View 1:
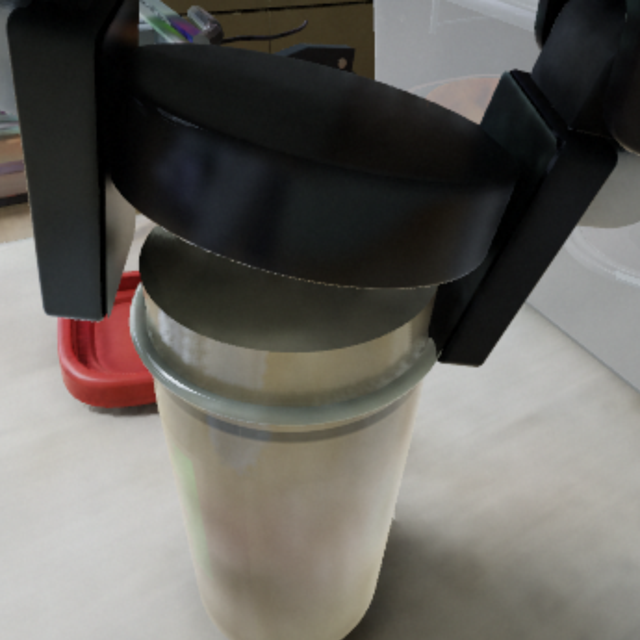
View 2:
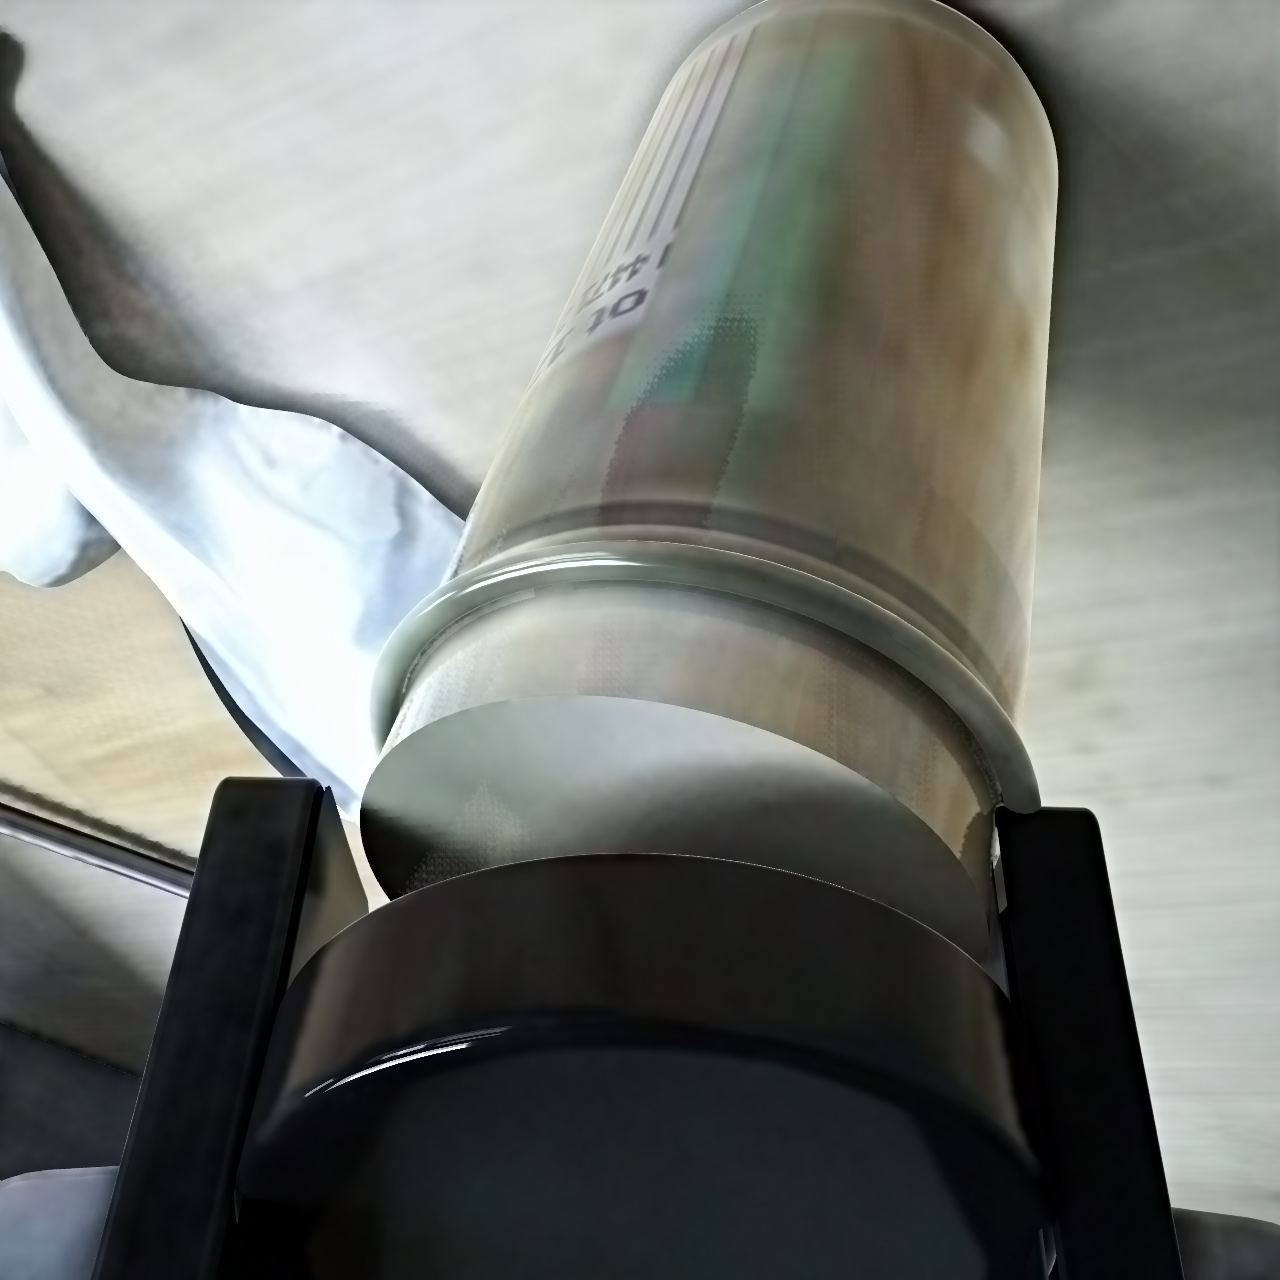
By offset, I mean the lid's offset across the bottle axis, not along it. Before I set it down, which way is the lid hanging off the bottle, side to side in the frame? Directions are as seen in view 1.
Right
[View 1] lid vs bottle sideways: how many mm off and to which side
2.0 mm, right
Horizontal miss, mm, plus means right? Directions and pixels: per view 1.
2.0 mm
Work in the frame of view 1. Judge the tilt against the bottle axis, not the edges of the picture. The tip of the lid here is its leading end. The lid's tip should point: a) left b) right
b
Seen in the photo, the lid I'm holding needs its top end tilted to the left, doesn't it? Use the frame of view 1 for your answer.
Yes
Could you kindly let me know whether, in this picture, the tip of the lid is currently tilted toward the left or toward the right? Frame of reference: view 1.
The tip is tilted toward the left.
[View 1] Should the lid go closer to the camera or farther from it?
Farther
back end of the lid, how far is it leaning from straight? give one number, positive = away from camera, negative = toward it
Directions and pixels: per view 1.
+7°
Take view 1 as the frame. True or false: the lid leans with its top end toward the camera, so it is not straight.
False
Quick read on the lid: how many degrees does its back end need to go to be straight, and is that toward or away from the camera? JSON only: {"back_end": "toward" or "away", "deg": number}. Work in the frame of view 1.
{"back_end": "toward", "deg": 7}
